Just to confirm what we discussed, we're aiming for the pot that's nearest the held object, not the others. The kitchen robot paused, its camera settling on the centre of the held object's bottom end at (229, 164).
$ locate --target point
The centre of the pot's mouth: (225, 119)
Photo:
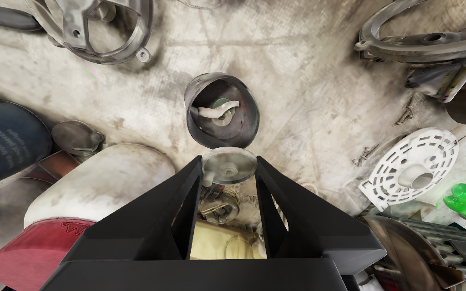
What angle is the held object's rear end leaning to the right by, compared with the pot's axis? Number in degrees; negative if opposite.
-3
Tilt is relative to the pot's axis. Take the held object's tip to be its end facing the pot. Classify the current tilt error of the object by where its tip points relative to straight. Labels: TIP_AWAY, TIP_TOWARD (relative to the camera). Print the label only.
TIP_TOWARD
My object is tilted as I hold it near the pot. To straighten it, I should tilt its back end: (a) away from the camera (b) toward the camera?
b
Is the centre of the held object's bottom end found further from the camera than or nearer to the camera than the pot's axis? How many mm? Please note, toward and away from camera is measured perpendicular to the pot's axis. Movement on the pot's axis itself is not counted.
23.8 mm further
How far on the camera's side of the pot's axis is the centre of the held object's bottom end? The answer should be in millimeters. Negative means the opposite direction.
-23.8
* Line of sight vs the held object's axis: 53°
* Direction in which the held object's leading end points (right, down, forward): [-0.04, -0.72, 0.69]
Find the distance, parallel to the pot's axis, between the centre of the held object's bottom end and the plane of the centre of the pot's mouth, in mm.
Hard to tell from this far: about 30 to 45 mm. A closer look would help.
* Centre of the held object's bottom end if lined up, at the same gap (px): (227, 136)
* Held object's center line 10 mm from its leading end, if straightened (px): (229, 172)
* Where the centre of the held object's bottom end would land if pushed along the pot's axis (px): (227, 141)
